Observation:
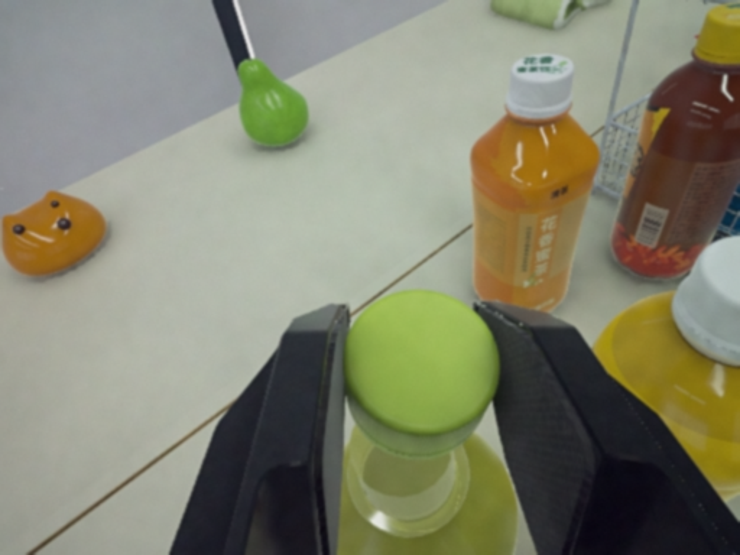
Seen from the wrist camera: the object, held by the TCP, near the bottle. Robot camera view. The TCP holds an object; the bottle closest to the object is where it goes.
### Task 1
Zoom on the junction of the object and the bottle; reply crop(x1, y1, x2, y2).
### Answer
crop(300, 260, 570, 530)
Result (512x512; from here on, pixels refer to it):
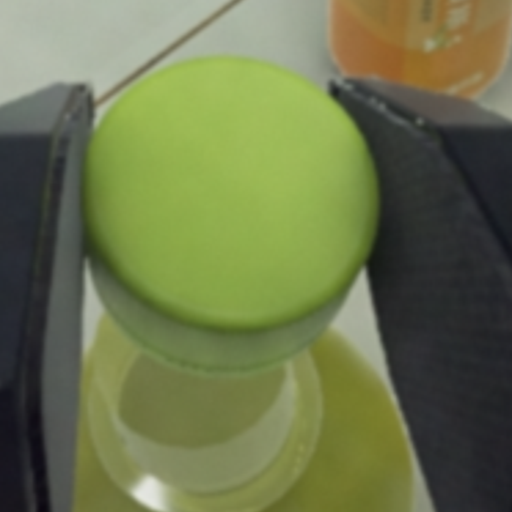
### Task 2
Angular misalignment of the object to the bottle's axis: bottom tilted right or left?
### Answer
Left
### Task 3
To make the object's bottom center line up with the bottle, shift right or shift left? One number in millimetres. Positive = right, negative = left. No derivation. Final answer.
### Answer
-5.7
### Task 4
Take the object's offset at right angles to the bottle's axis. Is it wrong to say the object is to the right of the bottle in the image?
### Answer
No
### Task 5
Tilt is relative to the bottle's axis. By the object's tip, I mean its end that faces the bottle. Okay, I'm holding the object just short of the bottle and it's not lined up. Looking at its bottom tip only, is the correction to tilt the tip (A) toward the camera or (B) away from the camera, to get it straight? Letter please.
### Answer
A
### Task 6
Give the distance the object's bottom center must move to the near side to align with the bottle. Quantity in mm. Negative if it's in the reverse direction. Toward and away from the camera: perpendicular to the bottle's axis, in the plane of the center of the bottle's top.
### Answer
3.9
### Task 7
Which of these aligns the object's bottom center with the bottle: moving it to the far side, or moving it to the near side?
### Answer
Near side
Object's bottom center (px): (217, 242)
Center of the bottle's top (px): (190, 345)
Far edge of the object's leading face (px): (192, 128)
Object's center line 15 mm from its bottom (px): (227, 190)
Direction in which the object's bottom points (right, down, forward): [0.02, 0.55, 0.84]
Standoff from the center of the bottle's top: 15.7 mm
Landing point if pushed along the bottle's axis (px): (228, 306)
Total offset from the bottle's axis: 6.9 mm
